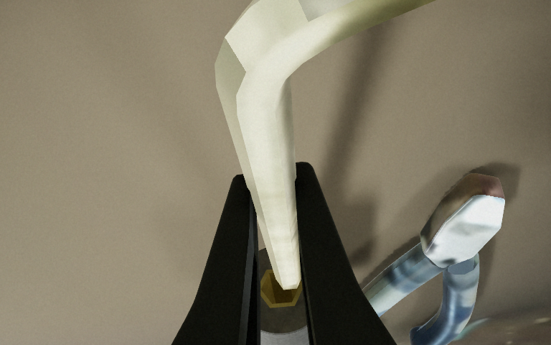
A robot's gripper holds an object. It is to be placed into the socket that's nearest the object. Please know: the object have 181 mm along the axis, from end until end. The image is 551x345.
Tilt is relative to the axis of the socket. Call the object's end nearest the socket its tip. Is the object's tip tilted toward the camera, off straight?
No.

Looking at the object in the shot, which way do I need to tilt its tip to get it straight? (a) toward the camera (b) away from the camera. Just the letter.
a

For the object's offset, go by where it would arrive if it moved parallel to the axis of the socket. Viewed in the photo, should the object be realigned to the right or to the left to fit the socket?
Left

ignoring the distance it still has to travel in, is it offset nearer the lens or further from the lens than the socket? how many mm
further from the lens, 2 mm
